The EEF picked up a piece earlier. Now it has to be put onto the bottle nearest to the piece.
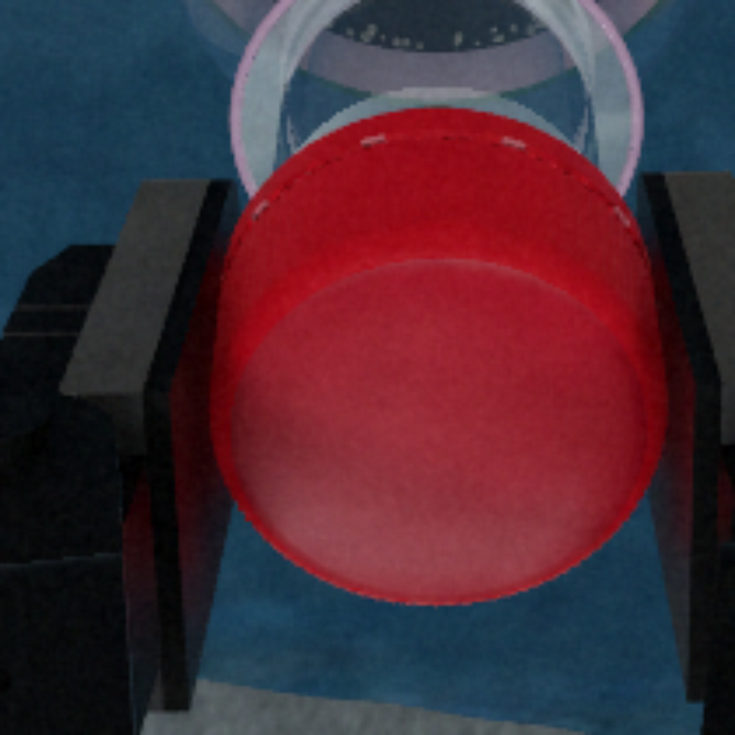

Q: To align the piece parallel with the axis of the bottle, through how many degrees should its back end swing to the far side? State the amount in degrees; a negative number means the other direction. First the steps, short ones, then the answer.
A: Leading end at (437, 297)
10 mm back along its center line: (438, 376)
If it were straight, that would be at (436, 378)
The difference has a component of 1.7 px to the near side
At about 12.32 px/mm, that's 1.7 / 12.32 = 0.1 mm
Its back end leans asin(0.1 / 10) = 1° that way, so its leading end points to the far side
Final answer: 1

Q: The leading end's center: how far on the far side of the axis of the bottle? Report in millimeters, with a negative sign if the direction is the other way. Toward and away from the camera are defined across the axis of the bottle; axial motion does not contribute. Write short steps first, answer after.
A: Leading end at (437, 297), bottle at (437, 236)
Gap along the axis ≈ 5.3 mm
Pushed straight on, it lands at (437, 257)
Its miss has a component of 21.2 px to the far side
Scale that way ≈ 11.65 px/mm
Offset = 21.2 / 11.65 = 1.8 mm
Final answer: 1.8

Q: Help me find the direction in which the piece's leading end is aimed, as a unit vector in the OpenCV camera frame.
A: [-0.03, -0.44, 0.90]
